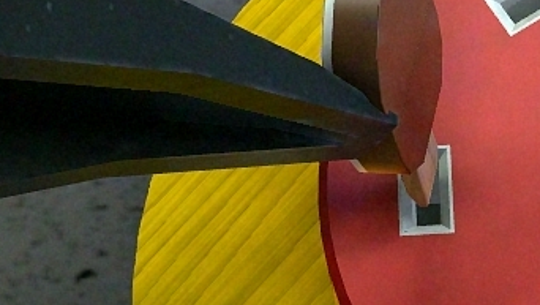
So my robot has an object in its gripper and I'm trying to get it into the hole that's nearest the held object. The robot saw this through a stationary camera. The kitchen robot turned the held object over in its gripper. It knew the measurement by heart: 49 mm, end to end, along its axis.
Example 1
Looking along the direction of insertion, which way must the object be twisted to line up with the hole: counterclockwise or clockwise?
counterclockwise

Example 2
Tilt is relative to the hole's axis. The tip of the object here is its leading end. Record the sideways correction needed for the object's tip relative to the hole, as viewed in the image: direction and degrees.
Left, 7°

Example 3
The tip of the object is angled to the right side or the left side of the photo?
It is angled to the right side.

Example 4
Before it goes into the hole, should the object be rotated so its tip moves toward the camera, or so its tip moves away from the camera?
It should be rotated so its tip moves away from the camera.

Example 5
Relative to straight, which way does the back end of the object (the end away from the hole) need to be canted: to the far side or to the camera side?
Camera side

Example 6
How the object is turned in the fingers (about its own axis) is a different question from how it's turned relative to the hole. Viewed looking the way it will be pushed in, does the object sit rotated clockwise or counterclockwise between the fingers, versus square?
clockwise

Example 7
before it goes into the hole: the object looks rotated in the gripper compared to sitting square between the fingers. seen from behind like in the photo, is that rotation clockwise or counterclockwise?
clockwise
